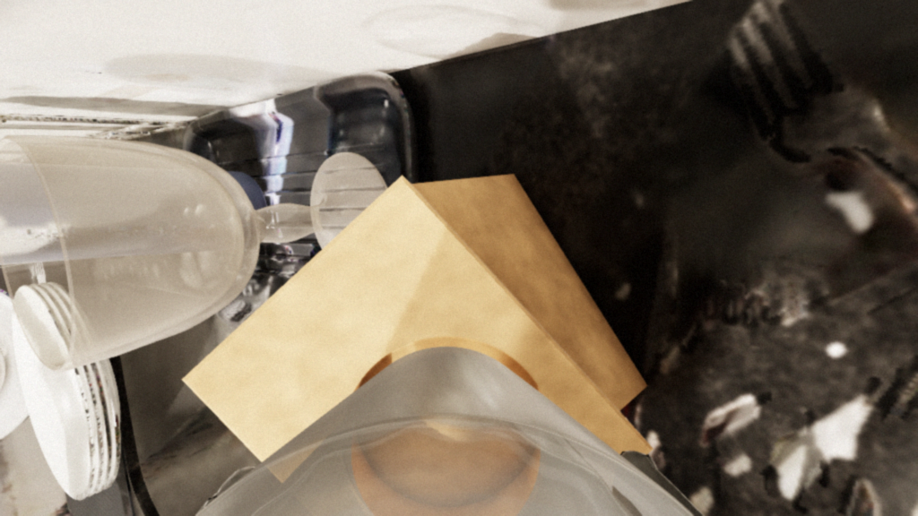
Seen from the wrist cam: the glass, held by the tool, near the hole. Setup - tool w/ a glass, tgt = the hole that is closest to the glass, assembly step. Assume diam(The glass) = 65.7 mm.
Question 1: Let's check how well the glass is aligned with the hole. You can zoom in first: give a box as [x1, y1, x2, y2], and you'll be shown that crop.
[290, 126, 680, 516]
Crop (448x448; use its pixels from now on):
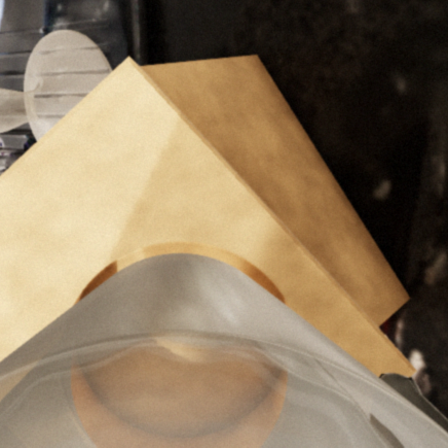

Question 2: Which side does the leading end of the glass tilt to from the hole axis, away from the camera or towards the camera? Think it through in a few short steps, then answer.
If it were straight, the glass would be seen about 22° from end-on
It's seen about 11° from end-on
Its tail end leans 22 - 11 = 11° towards the camera, so its leading end points away from the camera
So: Away

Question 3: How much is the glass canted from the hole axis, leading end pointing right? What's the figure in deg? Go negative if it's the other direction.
0
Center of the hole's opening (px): (181, 361)
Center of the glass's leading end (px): (179, 369)
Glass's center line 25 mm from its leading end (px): (179, 390)
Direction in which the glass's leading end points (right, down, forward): [-0.02, 0.13, 0.99]
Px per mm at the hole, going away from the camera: 3.3
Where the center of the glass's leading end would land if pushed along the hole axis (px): (179, 361)
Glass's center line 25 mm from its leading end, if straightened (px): (178, 410)
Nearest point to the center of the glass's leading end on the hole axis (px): (180, 370)
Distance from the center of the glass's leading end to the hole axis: 0.4 mm
